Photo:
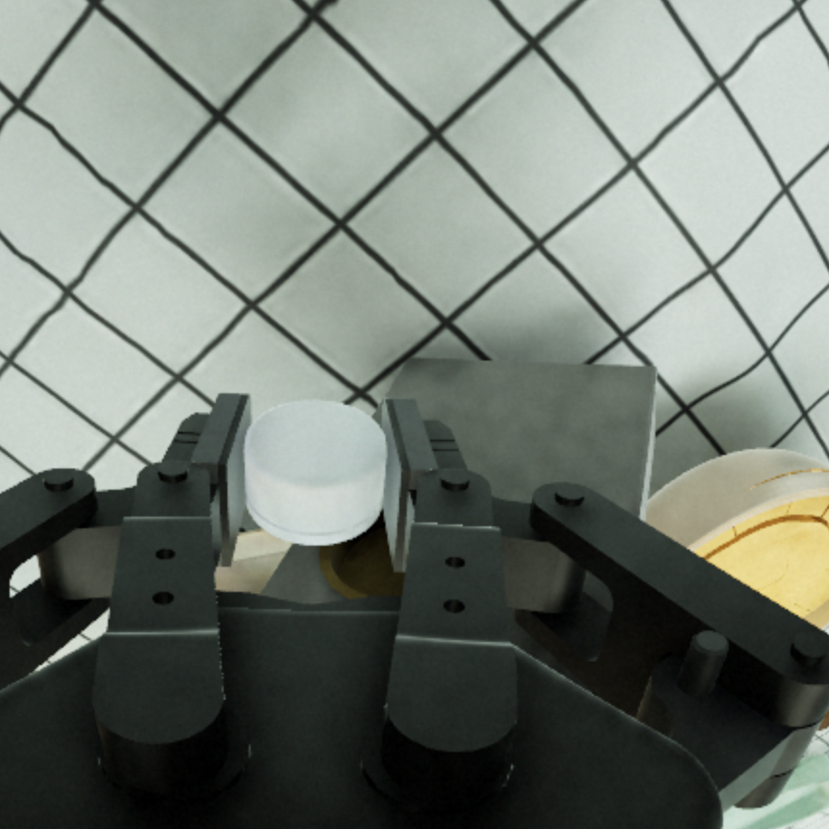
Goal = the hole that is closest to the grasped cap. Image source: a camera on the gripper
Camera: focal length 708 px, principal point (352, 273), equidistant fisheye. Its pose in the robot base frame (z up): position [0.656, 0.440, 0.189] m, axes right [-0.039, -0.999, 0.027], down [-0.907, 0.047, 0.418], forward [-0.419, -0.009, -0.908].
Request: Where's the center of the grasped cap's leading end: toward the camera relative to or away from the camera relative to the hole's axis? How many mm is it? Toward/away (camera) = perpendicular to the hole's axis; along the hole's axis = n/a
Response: away, 6.8 mm
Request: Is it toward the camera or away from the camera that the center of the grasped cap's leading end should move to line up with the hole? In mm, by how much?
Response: toward, 6.8 mm
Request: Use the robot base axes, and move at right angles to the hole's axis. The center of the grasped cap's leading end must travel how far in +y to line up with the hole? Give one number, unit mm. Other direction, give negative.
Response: -16.2
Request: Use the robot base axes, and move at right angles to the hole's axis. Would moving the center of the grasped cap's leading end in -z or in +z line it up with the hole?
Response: +z
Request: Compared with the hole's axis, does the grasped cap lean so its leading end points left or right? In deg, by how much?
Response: left, 15°
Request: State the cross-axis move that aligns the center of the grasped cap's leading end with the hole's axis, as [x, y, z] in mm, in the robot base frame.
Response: [2.8, -16.2, 4.1]
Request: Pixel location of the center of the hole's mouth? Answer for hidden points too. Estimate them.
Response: (399, 541)
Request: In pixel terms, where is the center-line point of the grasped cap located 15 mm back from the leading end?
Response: (315, 444)
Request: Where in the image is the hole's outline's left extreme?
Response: (330, 562)
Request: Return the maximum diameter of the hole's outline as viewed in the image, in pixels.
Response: 144 px
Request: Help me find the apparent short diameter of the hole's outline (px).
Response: 102 px
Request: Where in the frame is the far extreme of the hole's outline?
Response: (383, 497)
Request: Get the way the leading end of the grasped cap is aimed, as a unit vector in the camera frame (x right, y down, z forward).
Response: [-0.05, 0.91, 0.42]
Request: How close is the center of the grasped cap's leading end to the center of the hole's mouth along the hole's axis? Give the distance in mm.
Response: 15.0 mm
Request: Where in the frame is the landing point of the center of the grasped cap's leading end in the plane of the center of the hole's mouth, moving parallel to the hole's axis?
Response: (329, 540)
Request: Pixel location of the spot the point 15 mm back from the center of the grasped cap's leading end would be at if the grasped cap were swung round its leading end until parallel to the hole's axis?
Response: (297, 445)
